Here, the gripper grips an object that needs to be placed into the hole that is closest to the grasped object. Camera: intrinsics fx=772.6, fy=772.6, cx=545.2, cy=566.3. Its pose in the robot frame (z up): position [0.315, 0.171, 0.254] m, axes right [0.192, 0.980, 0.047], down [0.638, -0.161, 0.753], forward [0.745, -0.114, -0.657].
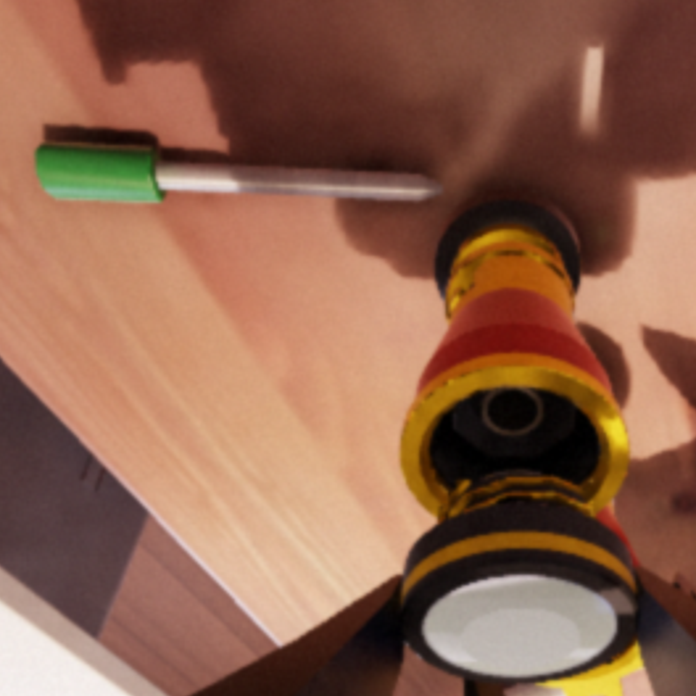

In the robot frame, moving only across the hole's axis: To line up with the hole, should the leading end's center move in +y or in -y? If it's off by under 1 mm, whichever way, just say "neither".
+y
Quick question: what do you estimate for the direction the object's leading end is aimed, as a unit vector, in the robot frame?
[-0.09, 0.02, -1.00]
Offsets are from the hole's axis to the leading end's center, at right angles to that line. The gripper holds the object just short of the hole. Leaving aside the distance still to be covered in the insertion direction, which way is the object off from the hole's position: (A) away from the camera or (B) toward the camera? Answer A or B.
A
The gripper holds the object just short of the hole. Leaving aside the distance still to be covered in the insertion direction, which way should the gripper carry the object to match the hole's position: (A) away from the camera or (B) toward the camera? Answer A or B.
B
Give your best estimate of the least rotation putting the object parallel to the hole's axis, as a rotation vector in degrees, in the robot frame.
[-1, -5, 0]
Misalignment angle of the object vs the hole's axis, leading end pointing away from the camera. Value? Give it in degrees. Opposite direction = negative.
-5
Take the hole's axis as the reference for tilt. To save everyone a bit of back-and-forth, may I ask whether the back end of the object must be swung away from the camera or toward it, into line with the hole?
Toward
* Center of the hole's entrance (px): [515, 463]
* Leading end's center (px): [517, 507]
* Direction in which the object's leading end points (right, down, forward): [-0.04, -0.81, 0.58]
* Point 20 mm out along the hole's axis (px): [517, 524]
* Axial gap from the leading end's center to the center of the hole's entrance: 3.2 mm
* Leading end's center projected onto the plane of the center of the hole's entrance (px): [516, 498]
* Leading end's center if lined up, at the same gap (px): [515, 472]
